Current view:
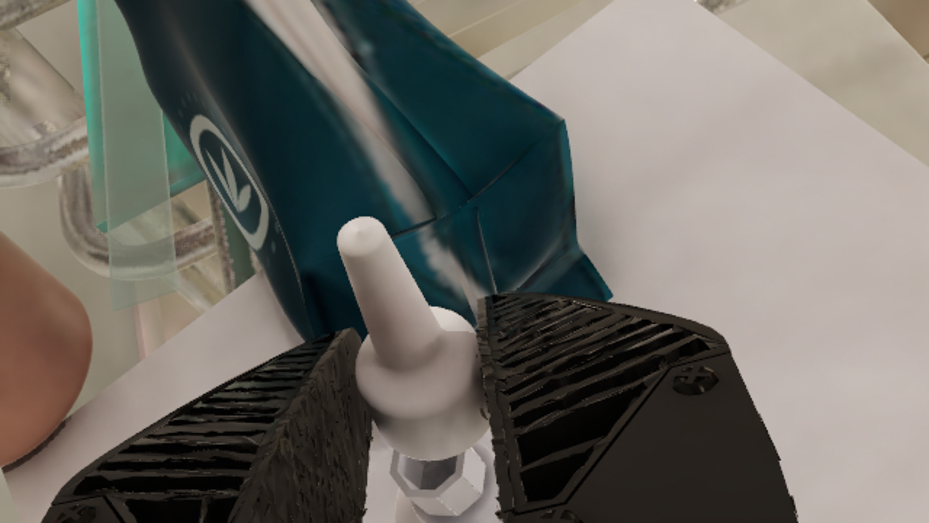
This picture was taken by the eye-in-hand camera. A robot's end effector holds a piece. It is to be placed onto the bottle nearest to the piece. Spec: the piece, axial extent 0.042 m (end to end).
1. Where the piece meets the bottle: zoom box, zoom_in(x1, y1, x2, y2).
zoom_in(190, 3, 710, 523)
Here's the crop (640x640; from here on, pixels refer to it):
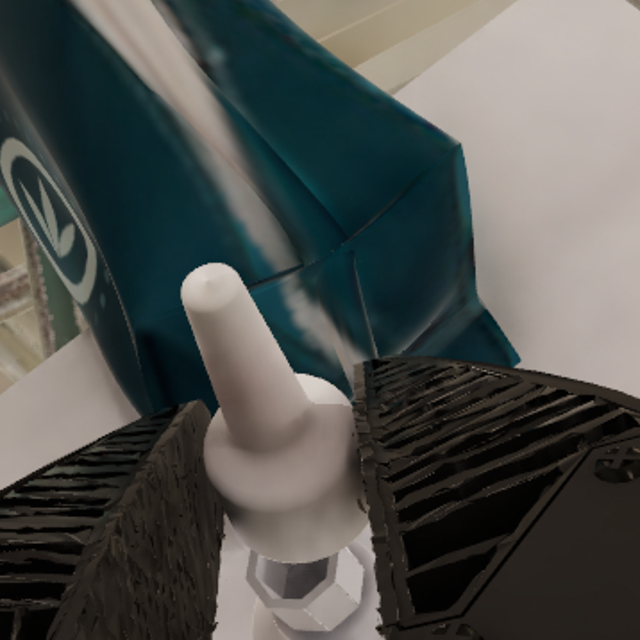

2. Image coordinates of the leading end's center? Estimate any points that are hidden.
(306, 496)

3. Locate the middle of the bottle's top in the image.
(292, 561)

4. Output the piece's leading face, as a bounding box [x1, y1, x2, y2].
[231, 431, 382, 567]

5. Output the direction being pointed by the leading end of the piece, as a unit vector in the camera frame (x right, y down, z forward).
[0.21, 0.61, 0.76]

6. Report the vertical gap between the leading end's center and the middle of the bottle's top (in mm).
24.8

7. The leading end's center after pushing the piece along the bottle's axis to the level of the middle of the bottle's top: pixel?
(366, 561)

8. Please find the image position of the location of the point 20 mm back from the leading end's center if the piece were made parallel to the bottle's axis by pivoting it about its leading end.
(244, 431)

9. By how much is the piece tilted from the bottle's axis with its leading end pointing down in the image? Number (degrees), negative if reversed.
8

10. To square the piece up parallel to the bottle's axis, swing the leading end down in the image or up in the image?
up
